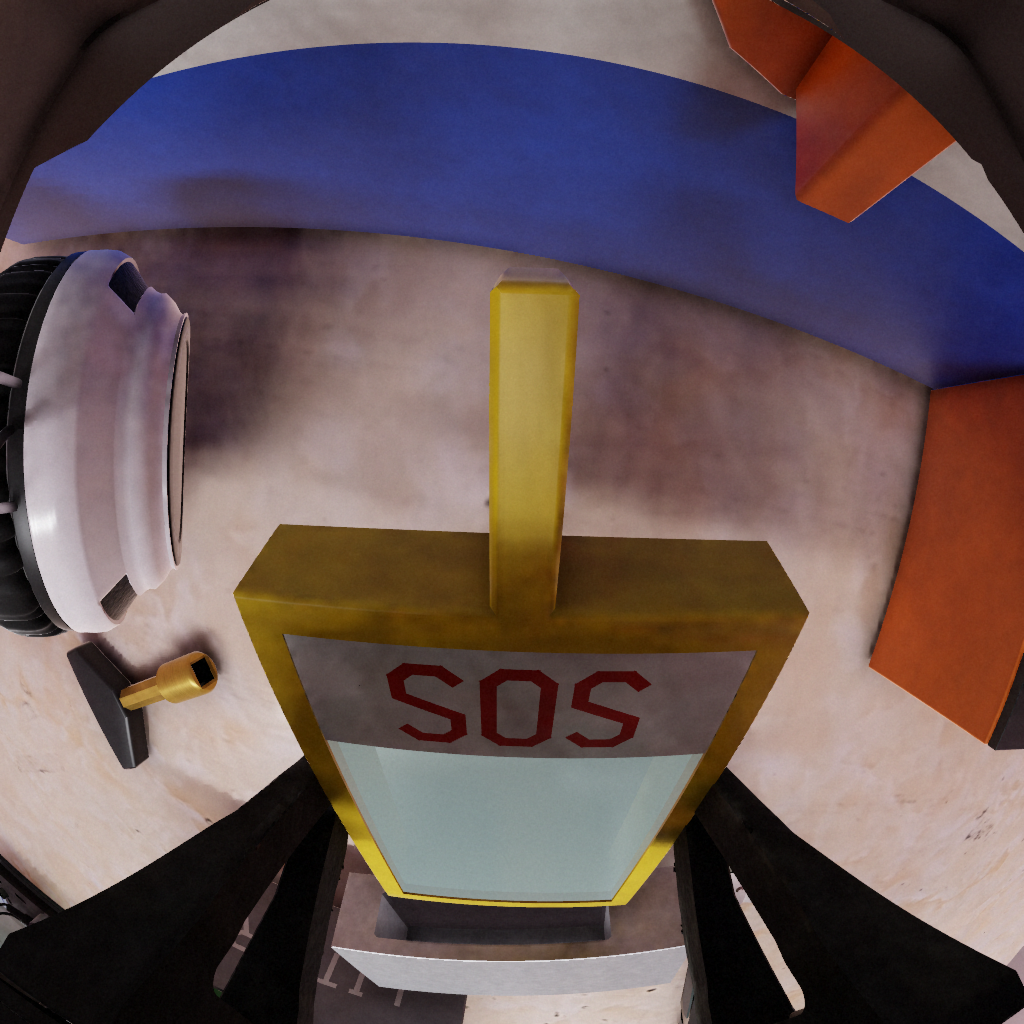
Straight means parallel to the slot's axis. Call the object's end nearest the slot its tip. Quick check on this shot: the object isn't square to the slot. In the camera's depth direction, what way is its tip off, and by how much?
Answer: Away from the camera, 10°
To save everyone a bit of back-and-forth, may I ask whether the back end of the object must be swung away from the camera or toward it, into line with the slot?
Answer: Away
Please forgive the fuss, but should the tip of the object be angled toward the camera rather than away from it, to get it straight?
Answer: Yes
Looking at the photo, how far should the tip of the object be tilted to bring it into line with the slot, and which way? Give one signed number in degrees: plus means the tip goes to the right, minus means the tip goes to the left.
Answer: 4°
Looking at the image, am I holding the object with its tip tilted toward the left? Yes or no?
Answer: Yes
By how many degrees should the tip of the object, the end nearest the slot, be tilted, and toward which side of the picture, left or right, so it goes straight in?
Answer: 4° to the right
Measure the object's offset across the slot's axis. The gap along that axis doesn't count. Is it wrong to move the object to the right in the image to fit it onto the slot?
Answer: Yes
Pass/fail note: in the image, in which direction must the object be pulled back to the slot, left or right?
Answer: Left
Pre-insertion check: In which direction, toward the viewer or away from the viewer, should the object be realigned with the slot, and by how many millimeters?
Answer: Toward the viewer, 5.6 mm
